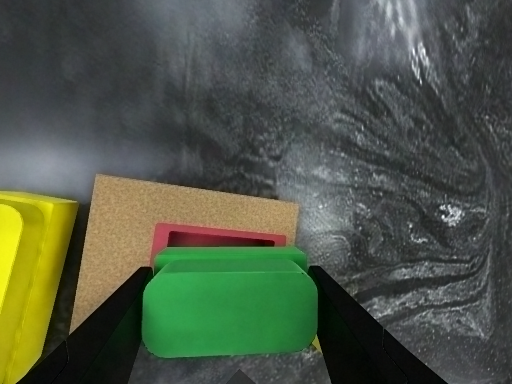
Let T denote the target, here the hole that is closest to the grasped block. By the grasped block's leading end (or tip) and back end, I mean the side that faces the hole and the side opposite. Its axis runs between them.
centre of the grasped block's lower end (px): [231, 279]
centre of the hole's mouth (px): [221, 263]
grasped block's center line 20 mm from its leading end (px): [232, 294]
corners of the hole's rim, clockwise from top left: [169, 230], [275, 240], [268, 292], [160, 289]
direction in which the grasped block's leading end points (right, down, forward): [-0.10, 0.03, 0.99]
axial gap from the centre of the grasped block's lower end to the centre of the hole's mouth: 32.1 mm
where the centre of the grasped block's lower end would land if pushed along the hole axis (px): [220, 263]

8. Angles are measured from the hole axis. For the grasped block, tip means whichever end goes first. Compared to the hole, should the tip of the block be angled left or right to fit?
Left.

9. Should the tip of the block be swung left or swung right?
It should be swung left.

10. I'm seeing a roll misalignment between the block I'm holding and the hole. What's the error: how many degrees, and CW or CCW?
7° CCW

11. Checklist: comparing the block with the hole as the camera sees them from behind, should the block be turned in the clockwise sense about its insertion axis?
Yes

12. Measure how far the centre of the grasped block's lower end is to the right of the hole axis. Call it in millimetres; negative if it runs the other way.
-0.9
